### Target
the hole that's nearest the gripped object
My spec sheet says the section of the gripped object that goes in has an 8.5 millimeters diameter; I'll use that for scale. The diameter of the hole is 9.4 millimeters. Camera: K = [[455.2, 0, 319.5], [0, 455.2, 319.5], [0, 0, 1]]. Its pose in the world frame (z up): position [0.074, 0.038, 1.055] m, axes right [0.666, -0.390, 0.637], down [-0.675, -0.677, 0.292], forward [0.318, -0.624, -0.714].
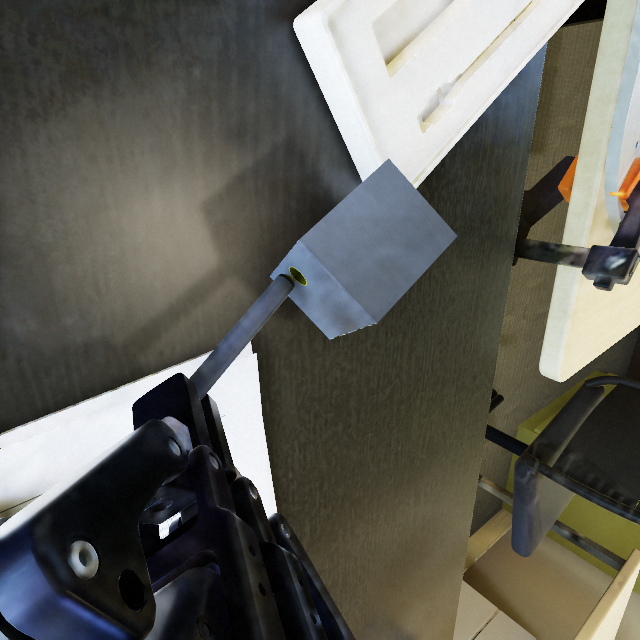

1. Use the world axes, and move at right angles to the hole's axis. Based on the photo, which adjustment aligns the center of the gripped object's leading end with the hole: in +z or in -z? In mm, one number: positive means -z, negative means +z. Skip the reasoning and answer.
-3.3

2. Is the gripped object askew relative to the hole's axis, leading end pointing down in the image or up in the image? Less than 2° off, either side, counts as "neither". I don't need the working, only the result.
up

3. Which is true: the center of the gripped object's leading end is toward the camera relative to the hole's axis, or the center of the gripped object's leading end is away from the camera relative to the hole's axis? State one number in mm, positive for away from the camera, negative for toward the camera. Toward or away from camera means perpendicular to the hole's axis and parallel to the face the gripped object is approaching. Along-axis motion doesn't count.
2.7

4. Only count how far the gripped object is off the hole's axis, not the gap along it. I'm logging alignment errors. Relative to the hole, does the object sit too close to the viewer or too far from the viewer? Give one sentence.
It sits too far from the viewer.

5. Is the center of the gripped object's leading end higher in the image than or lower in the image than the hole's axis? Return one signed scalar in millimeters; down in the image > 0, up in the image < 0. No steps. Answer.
-1.9

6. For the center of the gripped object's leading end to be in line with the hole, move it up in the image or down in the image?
down

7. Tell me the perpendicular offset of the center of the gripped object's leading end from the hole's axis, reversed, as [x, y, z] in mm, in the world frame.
[0.0, 0.0, 3.3]

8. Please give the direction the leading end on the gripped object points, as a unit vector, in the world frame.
[0.99, 0.03, -0.13]
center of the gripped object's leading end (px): (290, 277)
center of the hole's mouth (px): (297, 276)
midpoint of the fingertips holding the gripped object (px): (174, 403)
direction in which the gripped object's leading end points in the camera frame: [0.56, -0.73, 0.39]
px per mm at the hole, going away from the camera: 0.8
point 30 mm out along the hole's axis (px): (245, 325)
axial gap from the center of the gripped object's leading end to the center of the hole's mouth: 1.8 mm
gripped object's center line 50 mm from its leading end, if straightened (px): (199, 362)
